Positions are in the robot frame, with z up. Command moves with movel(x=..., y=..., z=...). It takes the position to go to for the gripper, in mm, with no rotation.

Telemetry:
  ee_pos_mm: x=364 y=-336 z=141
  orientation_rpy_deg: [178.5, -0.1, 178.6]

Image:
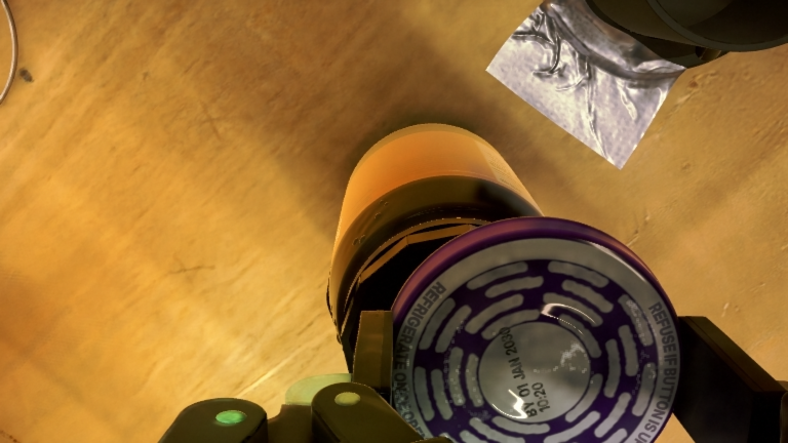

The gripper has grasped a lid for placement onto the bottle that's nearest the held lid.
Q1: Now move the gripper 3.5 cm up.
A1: movel(x=364, y=-336, z=176)
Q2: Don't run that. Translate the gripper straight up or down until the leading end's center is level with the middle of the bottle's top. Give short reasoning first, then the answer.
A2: Now at x=364 y=-336 z=141
Move by x=0 y=0 z=-16
x: 364 + 0 = 364
y: -336 + 0 = -336
z: 141 - 16 = 125
So: movel(x=364, y=-336, z=125)
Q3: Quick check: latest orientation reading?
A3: [178.5, -0.1, 178.6]
